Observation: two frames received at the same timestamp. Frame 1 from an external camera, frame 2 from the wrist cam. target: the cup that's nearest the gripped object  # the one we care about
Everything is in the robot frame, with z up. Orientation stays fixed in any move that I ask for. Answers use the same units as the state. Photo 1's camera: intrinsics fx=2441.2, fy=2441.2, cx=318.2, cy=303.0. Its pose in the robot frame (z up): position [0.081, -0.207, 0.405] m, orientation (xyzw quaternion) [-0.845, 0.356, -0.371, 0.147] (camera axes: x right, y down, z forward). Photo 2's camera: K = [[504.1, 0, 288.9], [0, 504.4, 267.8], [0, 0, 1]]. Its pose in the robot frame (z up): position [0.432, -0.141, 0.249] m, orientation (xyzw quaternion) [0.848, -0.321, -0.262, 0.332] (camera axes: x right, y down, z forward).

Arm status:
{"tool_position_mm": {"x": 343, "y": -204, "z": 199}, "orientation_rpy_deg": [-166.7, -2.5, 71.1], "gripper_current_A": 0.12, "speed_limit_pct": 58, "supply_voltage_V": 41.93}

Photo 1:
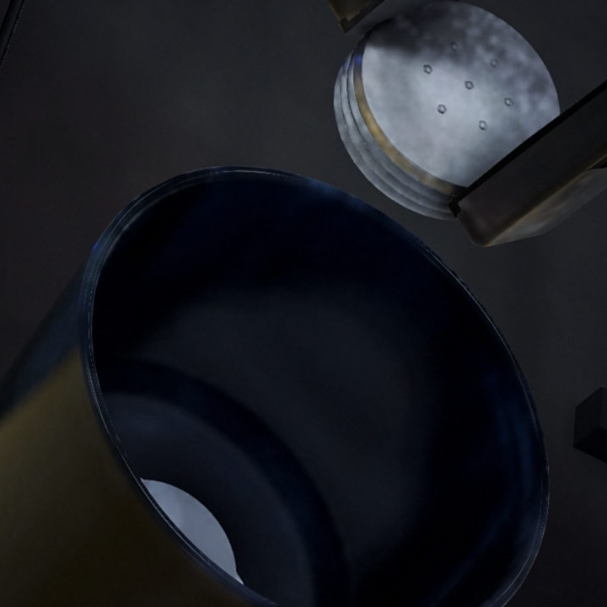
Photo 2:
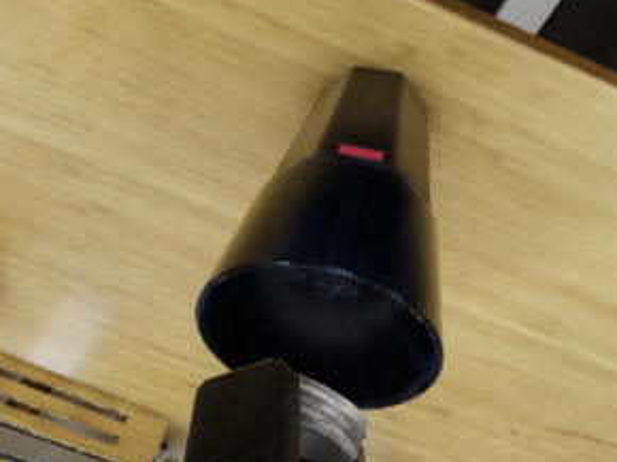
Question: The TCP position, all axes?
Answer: {"x": 343, "y": -204, "z": 199}
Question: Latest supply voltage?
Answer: 41.93 V
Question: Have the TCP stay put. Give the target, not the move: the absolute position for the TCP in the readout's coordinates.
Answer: {"x": 343, "y": -204, "z": 199}
